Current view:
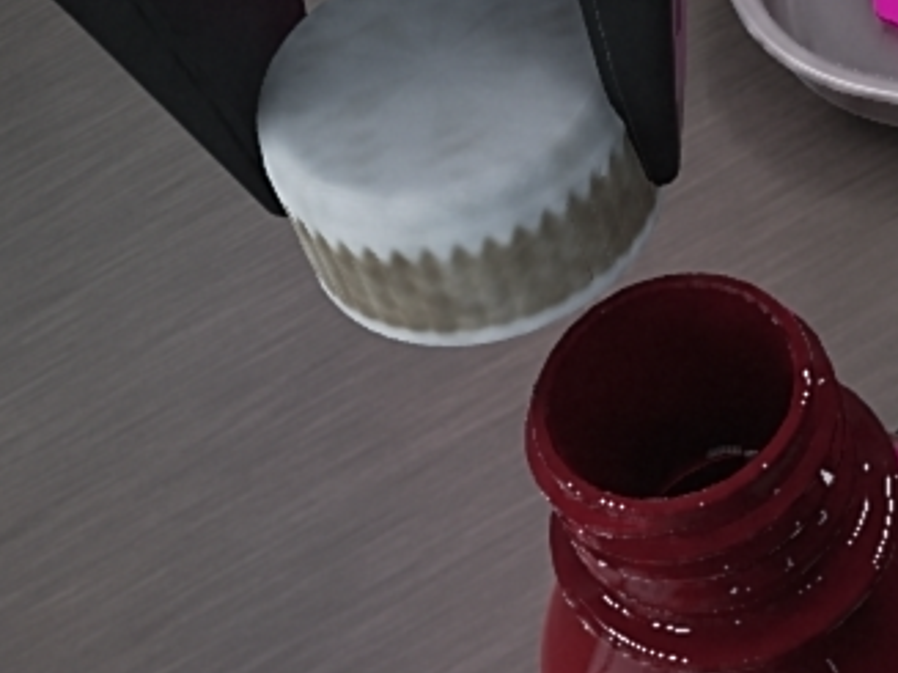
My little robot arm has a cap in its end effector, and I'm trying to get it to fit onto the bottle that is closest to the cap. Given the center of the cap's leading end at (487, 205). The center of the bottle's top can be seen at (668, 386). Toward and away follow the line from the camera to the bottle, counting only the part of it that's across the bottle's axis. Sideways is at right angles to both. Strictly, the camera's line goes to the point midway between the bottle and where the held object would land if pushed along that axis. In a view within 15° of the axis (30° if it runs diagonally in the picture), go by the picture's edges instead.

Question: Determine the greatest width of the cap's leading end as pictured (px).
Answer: 365 px

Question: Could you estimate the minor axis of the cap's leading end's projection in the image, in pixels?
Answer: 257 px

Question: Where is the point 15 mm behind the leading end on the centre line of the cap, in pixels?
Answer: (435, 66)

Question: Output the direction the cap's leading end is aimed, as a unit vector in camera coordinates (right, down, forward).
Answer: [0.17, 0.53, 0.83]

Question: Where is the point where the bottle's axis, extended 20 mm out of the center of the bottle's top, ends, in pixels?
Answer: (601, 236)

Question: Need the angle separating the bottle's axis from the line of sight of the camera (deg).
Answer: 37 degrees

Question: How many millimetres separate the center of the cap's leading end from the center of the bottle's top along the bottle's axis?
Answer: 11.5 mm

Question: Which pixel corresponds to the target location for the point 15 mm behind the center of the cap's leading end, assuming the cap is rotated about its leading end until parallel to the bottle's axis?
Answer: (420, 77)

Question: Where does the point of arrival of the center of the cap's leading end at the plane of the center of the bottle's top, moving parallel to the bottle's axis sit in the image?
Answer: (530, 288)

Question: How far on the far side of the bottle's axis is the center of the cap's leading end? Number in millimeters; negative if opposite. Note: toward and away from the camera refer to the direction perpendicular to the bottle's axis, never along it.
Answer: 16.5

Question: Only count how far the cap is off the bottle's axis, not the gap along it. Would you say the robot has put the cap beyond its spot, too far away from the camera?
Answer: Yes

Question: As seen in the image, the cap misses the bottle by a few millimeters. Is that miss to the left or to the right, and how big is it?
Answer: To the left, 6.9 mm

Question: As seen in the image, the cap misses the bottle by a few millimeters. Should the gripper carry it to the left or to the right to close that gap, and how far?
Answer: To the right, 6.9 mm

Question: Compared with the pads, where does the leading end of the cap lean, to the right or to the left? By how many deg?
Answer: left, 1 degree

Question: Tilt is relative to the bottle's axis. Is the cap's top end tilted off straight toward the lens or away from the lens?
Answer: Away from the lens, 2 degrees.

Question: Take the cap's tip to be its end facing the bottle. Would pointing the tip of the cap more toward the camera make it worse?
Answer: Yes

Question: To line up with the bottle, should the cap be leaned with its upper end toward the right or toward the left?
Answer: Its upper end should be leaned toward the left.

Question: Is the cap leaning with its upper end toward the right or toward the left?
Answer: Its upper end is leaning toward the right.

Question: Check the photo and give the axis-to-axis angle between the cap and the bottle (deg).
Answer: 5 degrees
